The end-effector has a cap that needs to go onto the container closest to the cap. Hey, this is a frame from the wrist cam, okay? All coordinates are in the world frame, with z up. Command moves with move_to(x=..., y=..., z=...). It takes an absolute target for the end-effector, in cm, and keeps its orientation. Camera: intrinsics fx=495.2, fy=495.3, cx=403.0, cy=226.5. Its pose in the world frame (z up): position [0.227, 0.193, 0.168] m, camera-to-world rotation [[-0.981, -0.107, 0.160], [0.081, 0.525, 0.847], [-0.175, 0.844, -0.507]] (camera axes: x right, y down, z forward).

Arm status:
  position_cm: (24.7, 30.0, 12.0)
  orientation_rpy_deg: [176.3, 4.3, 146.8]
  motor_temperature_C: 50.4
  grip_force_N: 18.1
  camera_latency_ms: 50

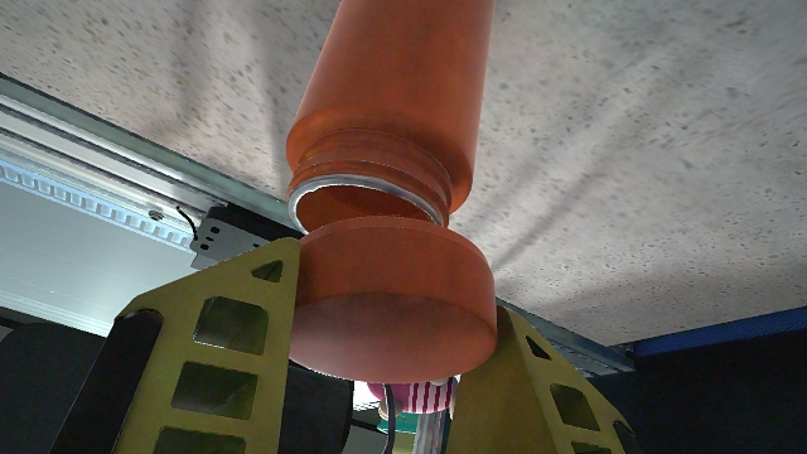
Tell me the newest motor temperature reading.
50.4 C

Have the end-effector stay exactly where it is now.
move_to(x=24.7, y=30.0, z=12.0)
